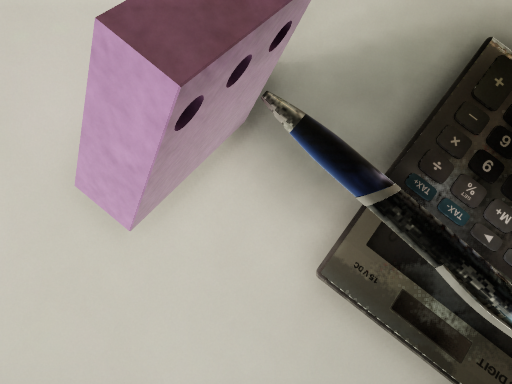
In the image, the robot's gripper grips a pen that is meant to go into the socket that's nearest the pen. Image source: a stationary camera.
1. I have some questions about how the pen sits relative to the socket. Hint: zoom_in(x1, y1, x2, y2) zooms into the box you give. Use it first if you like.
zoom_in(210, 20, 350, 160)
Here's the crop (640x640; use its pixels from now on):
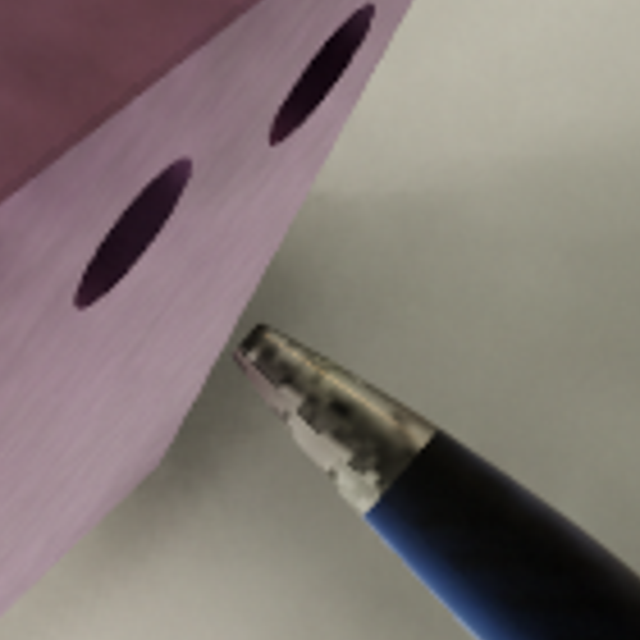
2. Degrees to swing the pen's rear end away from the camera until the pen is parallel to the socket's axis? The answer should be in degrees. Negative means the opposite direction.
-6
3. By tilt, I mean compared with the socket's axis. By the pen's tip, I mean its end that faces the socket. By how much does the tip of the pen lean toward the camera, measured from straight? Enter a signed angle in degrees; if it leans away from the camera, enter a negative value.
6°
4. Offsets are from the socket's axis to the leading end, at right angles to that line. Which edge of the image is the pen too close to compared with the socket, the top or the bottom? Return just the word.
bottom
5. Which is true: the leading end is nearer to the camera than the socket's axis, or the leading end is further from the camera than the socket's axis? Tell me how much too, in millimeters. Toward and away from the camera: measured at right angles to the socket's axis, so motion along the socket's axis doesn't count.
1.8 mm nearer
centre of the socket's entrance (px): [133, 234]
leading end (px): [246, 338]
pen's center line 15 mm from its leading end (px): [405, 477]
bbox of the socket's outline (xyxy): [74, 157, 191, 309]
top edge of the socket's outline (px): [190, 158]
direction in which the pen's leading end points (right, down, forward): [-0.76, -0.65, -0.06]
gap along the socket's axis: 11.4 mm
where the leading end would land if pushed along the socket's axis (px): [122, 239]
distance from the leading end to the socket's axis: 2.0 mm
